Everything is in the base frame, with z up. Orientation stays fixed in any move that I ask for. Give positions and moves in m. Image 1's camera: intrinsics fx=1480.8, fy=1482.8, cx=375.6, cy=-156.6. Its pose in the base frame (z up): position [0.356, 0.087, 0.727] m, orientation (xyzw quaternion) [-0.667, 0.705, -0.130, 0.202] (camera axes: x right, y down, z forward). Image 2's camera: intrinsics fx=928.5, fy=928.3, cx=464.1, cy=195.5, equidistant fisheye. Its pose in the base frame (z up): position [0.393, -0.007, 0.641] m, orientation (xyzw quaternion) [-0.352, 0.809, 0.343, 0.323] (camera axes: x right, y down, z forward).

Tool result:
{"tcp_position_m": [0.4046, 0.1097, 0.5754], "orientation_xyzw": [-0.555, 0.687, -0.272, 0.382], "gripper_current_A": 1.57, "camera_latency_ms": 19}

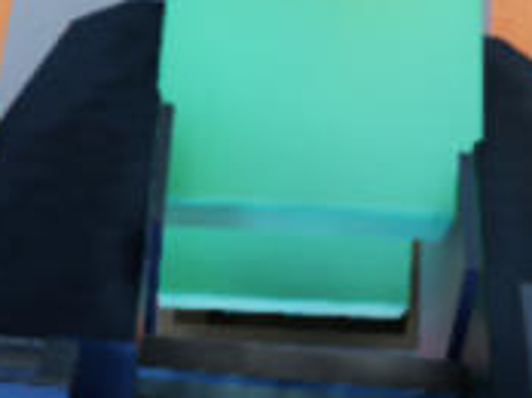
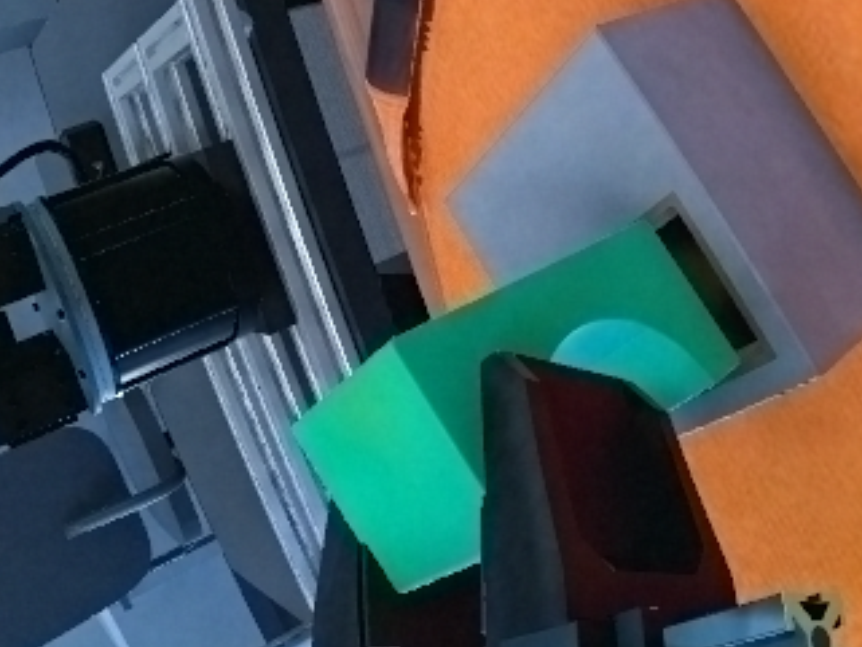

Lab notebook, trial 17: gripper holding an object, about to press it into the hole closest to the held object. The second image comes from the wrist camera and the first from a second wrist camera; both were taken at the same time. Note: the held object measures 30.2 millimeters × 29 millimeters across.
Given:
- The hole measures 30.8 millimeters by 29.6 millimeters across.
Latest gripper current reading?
1.57 A
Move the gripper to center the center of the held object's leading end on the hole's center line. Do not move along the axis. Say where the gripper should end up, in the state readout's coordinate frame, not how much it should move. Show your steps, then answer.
Now at [0.4046, 0.1097, 0.5754]
Move by [-0.0002, -0.0001, 0.0000]
x: 0.4046 - 0.0002 = 0.4044
y: 0.1097 - 0.0001 = 0.1096
z: 0.5754 + 0.0000 = 0.5754
So: [0.4044, 0.1096, 0.5754]
